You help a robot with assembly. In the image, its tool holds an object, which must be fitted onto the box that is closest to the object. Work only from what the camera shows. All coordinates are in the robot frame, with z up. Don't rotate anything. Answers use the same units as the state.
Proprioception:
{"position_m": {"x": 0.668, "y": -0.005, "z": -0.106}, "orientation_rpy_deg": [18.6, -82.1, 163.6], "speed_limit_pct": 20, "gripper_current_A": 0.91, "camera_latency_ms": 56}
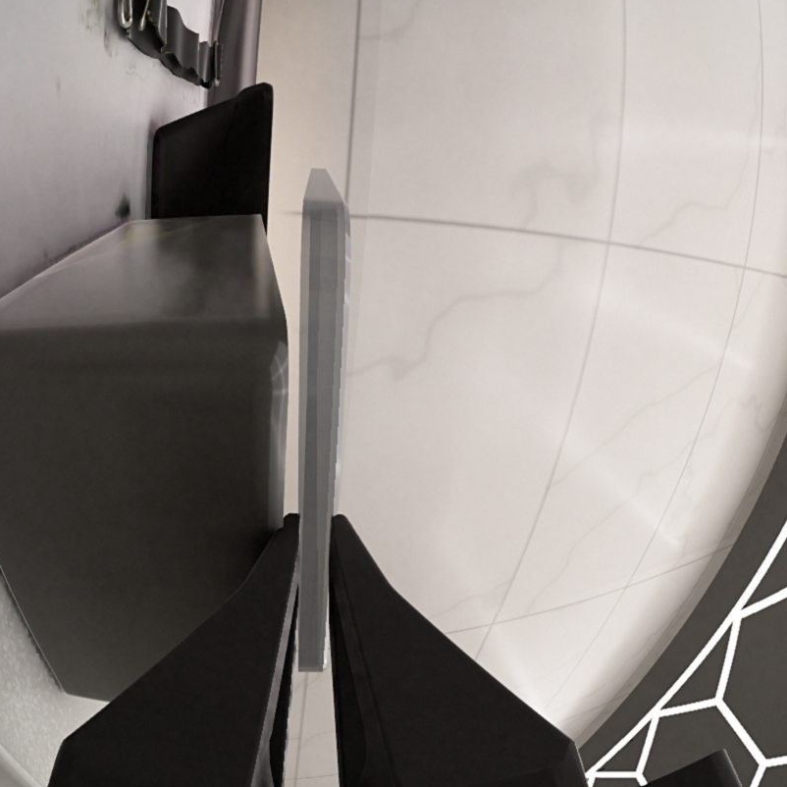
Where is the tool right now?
{"x": 0.668, "y": -0.005, "z": -0.106}
